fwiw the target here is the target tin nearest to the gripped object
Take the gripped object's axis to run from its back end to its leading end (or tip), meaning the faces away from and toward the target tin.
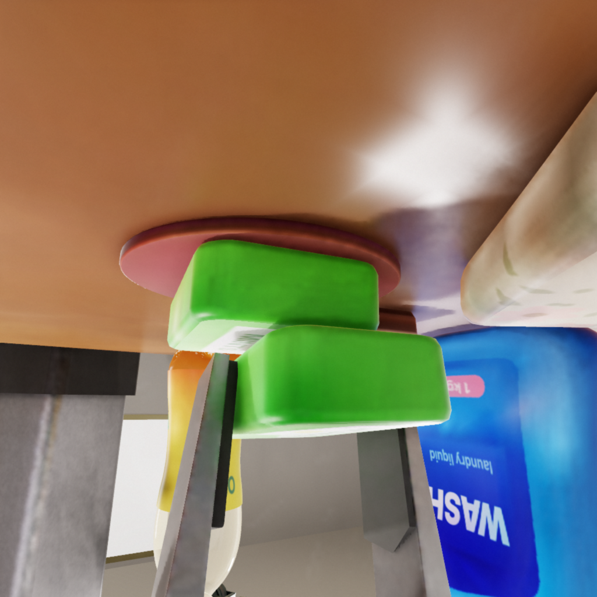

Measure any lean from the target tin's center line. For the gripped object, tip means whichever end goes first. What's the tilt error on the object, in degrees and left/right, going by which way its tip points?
3° left

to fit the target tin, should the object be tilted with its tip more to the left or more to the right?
right

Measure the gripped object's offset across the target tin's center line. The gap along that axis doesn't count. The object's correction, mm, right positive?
-16 mm

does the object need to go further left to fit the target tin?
yes

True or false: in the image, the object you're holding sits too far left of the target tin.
False

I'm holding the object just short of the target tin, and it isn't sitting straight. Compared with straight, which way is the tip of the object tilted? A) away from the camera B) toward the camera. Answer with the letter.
A
